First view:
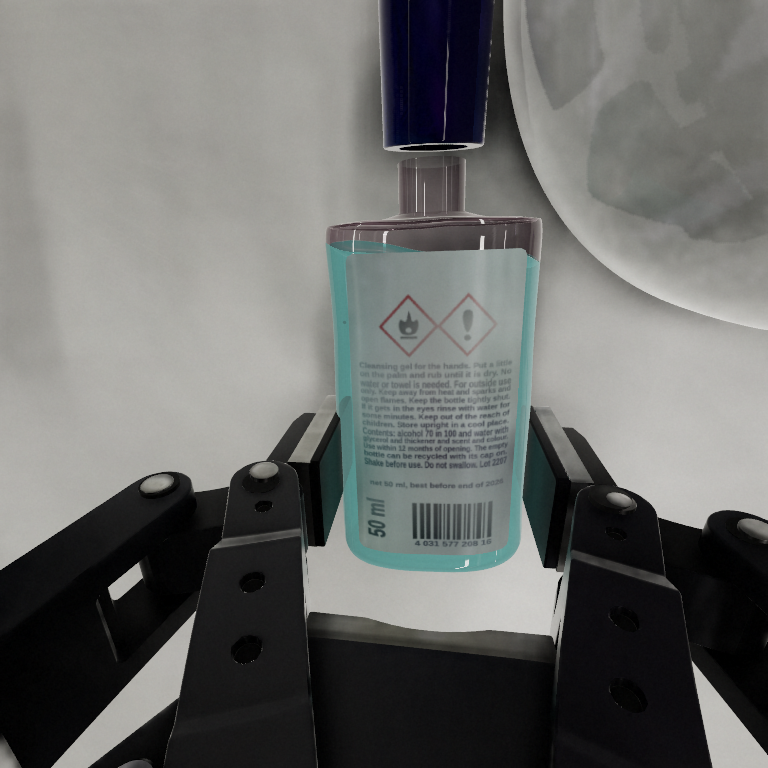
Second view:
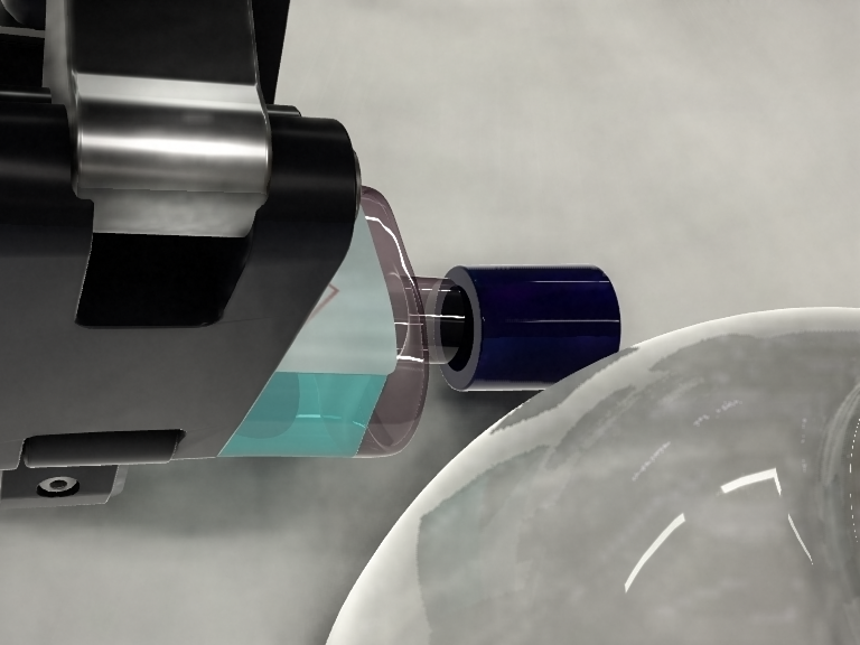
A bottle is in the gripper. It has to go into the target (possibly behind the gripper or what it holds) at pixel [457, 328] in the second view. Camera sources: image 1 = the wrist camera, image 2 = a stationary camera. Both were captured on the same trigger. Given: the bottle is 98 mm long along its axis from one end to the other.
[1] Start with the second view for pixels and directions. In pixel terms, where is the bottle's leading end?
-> (443, 320)
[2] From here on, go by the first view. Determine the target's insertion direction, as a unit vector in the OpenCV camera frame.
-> [-0.04, -0.92, -0.39]
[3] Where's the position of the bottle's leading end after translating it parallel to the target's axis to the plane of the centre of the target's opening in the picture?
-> (431, 146)
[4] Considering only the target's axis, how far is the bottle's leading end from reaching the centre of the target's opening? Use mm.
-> 3 mm
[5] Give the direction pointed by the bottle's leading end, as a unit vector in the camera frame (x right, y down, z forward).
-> [-0.03, -0.95, -0.30]
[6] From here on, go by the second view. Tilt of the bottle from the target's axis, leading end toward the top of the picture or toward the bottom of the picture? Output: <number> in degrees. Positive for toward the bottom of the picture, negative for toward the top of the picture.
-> 3
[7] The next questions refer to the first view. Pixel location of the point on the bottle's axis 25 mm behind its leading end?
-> (431, 278)
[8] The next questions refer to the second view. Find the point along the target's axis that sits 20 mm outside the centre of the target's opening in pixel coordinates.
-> (350, 330)
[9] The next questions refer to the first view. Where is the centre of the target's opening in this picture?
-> (433, 147)
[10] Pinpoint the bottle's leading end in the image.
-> (431, 162)
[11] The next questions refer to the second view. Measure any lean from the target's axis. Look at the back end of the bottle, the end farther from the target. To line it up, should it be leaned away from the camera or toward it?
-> Away
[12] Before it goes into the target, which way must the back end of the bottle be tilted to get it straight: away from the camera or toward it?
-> The back end must be tilted 4° away from the camera.
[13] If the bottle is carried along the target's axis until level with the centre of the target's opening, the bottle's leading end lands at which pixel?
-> (460, 320)
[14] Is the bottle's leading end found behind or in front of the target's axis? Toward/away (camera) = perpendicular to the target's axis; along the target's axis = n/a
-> In front
